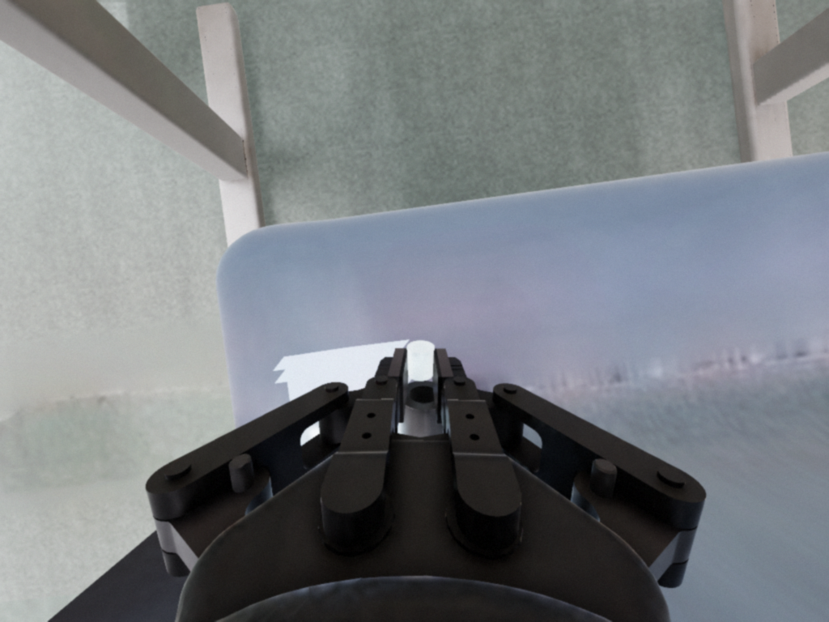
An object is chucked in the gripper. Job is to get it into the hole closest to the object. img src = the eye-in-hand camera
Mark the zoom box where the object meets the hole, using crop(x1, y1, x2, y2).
crop(370, 330, 480, 440)
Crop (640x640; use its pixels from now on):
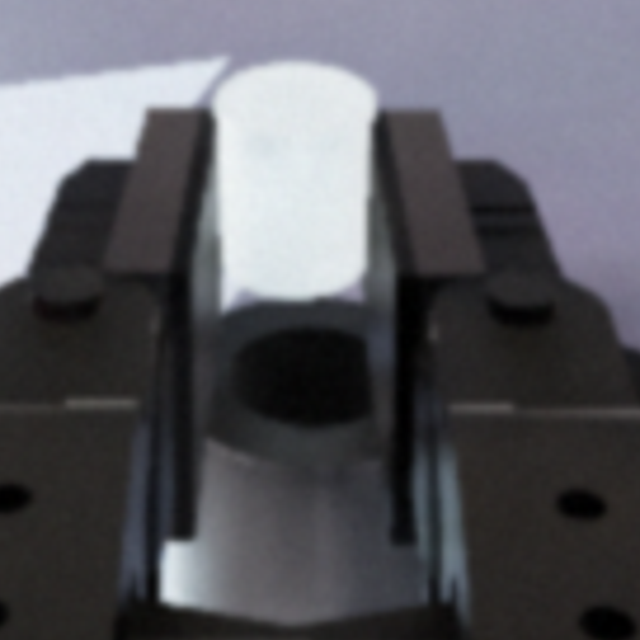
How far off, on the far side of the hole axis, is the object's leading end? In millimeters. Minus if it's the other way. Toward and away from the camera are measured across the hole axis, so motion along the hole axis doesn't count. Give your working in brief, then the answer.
Leading end at (294, 262), hole at (312, 374)
Gap along the axis ≈ 6.6 mm
Pushed straight in, it lands at (293, 323)
Its miss has a component of 50.2 px to the far side
Scale that way ≈ 6.17 px/mm
Offset = 50.2 / 6.17 = 8.1 mm
Final answer: 8.1
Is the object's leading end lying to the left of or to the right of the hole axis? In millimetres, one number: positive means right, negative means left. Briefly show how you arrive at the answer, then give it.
Leading end at (294, 262), hole at (312, 374)
Gap along the axis ≈ 6.6 mm
Pushed straight in, it lands at (293, 323)
Its miss has a component of 19.8 px left
Scale that way ≈ 10.7 px/mm
Offset = 19.8 / 10.7 = 1.9 mm
Final answer: -1.9
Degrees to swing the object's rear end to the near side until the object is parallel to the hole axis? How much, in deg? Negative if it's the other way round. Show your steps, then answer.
If it were straight, the object would be seen about 59° from end-on
It's seen about 58° from end-on
Its rear end leans 59 - 58 = 1° to the near side, so its leading end points to the far side
Final answer: -1
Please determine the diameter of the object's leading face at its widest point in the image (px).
147 px
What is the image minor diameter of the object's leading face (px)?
80 px
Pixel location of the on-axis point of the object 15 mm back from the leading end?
(294, 120)
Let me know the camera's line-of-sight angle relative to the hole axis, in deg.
55 degrees
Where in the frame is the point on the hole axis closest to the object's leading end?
(313, 311)
